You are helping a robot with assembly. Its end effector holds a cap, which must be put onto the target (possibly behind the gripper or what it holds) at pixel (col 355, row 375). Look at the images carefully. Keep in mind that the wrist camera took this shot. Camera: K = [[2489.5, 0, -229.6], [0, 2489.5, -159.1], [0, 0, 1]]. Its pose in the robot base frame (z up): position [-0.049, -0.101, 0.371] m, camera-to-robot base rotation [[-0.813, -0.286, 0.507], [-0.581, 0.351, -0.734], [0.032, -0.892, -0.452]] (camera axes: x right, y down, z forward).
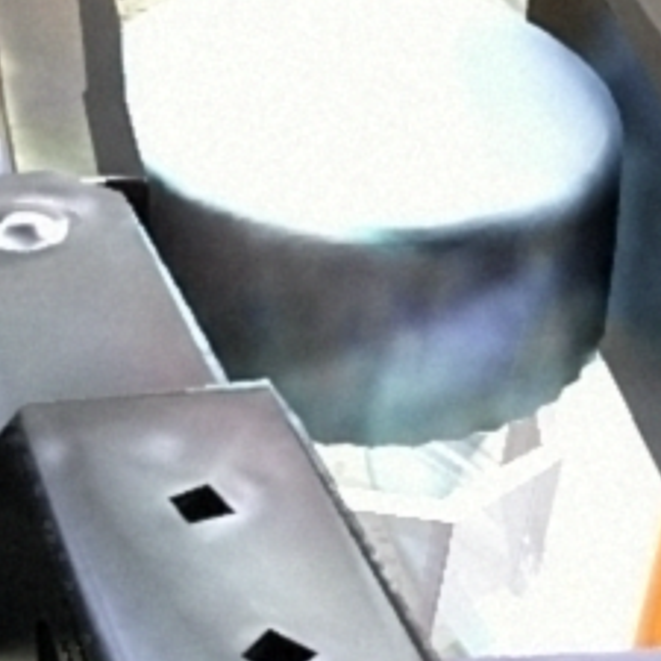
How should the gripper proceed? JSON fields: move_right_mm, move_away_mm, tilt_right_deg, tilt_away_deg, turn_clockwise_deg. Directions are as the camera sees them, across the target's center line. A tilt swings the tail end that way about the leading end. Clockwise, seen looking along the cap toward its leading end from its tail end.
{"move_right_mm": 2.2, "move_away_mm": 0.5, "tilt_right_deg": 4, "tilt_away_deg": -1, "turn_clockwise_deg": 0}

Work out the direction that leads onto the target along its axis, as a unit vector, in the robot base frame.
[0.00, 0.00, -1.00]

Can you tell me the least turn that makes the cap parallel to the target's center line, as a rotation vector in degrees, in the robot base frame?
[0, -4, 0]

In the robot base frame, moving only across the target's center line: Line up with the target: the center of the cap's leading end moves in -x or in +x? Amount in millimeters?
1.9 mm -x

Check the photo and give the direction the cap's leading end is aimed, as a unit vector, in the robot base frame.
[-0.08, -0.01, -1.00]
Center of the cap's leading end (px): x=334, y=288
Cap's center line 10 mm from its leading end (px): x=344, y=152
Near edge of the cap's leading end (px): x=305, y=447
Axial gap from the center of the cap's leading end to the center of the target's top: 6.7 mm
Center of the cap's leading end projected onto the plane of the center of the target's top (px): x=320, y=372
